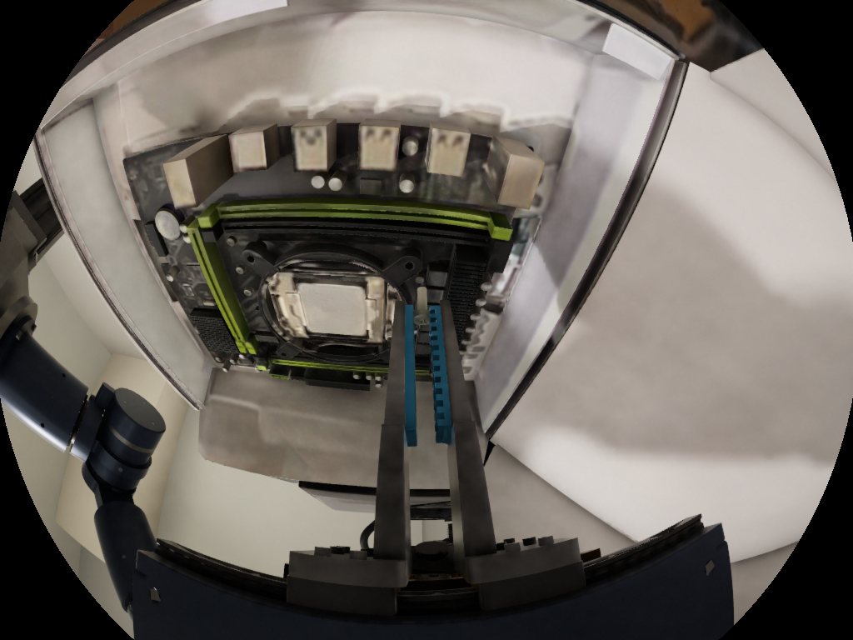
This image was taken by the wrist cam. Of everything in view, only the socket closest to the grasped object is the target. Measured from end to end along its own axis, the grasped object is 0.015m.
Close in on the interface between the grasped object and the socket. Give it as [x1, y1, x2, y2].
[380, 230, 490, 340]
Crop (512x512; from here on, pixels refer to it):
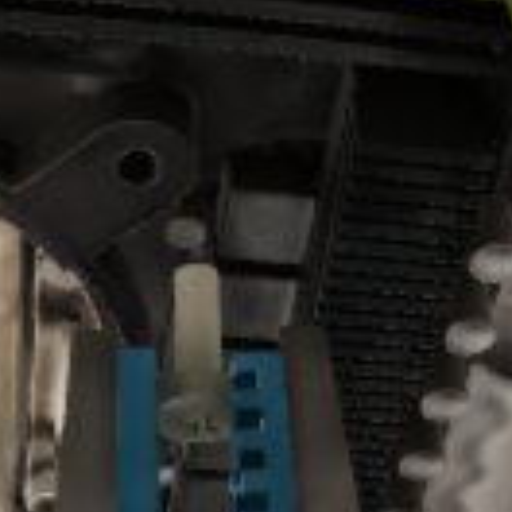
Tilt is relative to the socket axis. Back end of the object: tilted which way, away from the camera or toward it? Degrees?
Away from the camera, 14°
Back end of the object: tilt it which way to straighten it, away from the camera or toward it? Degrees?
Toward the camera, 14°
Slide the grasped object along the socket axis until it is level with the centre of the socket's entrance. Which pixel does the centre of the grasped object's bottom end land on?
(193, 150)
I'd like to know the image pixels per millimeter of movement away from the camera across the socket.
8.0
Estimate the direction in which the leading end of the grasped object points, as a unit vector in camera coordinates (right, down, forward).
[-0.03, -0.88, 0.47]
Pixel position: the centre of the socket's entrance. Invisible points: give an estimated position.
(137, 168)
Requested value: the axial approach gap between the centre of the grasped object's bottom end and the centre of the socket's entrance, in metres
0.018
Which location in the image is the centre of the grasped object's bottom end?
(195, 272)
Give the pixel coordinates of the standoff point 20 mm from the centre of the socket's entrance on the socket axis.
(133, 307)
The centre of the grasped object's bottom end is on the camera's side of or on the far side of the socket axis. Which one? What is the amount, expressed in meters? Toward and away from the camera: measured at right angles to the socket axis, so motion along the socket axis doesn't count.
0.002 m to the camera's side
